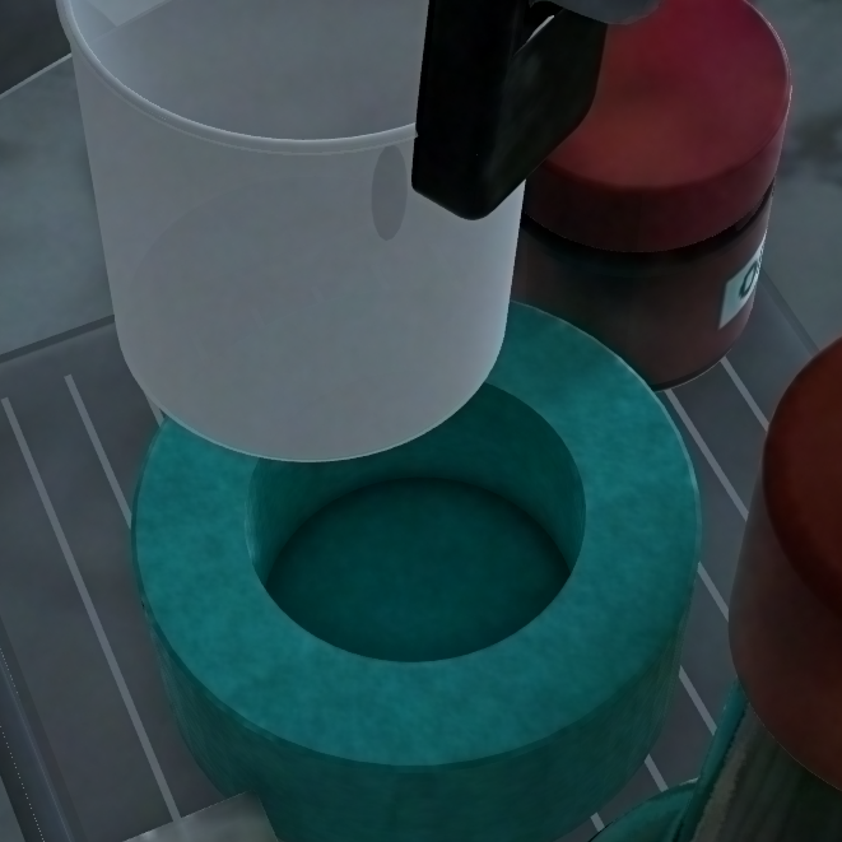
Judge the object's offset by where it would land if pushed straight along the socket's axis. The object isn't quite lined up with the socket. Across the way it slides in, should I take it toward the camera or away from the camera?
away
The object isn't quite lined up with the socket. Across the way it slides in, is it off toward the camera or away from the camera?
toward
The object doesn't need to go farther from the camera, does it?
Yes, it does.
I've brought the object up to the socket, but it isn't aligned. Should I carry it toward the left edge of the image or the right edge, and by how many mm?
The right edge, 10.9 mm
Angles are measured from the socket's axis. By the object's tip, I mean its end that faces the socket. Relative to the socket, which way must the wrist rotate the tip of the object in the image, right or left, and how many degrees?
Right, 3.4 degrees
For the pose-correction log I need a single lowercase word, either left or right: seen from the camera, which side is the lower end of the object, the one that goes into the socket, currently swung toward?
left
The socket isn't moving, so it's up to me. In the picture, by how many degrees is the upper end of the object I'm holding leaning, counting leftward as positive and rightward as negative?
-3.4°
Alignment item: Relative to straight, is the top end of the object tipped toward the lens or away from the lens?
The top end is tipped 3.2° away from the lens.
